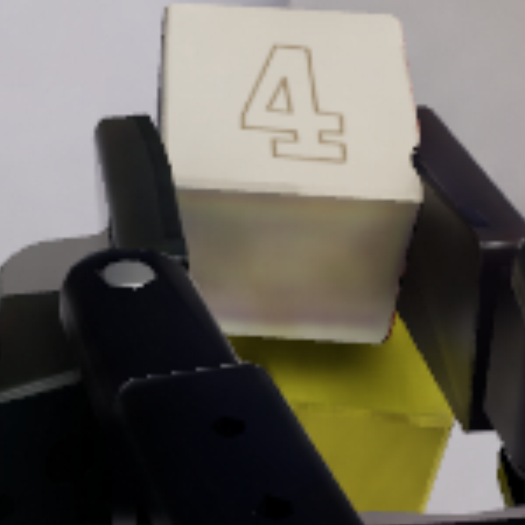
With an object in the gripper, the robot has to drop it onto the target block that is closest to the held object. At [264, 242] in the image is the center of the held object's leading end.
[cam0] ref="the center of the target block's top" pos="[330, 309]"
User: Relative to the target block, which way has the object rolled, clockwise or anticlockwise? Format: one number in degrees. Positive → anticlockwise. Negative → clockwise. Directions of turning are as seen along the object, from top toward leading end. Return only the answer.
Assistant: 4
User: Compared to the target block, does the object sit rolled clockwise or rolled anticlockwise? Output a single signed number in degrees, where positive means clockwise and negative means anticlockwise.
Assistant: -4
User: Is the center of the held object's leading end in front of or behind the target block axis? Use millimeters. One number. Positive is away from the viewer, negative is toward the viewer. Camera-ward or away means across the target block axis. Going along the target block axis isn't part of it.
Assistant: 2.9
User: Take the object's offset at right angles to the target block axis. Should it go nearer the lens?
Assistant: Yes
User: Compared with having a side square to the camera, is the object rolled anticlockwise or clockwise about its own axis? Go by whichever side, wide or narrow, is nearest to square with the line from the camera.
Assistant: anticlockwise
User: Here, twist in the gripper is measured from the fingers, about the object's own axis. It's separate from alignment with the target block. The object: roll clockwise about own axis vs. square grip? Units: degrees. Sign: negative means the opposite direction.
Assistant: 7
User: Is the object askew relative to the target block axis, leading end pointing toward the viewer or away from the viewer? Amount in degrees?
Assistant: 3° away
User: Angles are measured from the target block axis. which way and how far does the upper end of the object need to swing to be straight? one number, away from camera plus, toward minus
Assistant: +3°
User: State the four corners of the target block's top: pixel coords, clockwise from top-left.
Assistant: [220, 207], [439, 233], [457, 428], [207, 395]
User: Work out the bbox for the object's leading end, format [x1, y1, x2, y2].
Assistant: [148, 149, 390, 348]
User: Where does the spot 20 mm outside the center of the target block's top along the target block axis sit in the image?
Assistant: [353, 206]
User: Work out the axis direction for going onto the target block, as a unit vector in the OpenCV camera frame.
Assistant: [-0.03, 0.79, 0.61]
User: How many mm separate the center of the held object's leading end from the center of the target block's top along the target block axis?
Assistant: 6.6 mm
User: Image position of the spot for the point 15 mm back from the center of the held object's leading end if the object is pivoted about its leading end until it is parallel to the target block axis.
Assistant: [277, 162]
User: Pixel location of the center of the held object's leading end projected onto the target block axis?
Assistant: [337, 277]
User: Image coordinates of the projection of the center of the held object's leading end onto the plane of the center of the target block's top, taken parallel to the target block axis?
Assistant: [258, 274]
